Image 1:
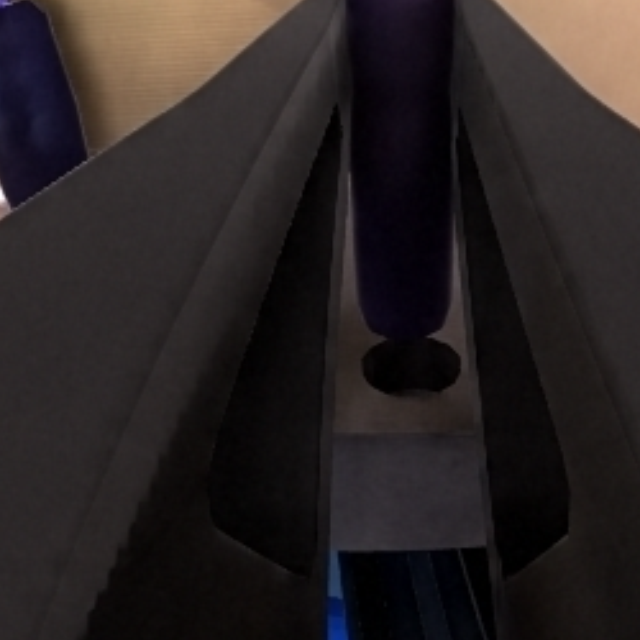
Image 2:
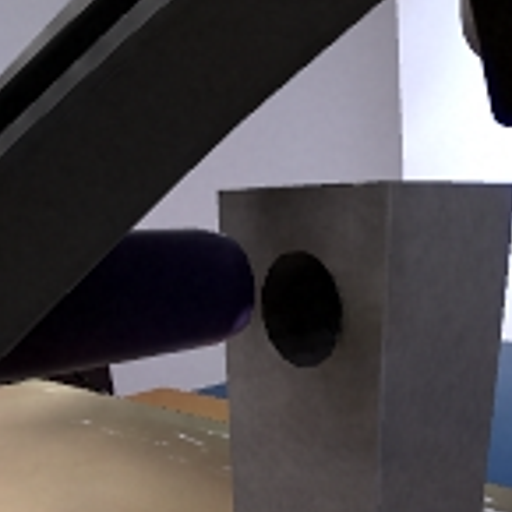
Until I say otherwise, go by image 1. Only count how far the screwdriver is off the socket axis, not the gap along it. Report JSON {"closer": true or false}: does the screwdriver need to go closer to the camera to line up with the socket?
{"closer": false}

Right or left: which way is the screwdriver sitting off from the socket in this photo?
left
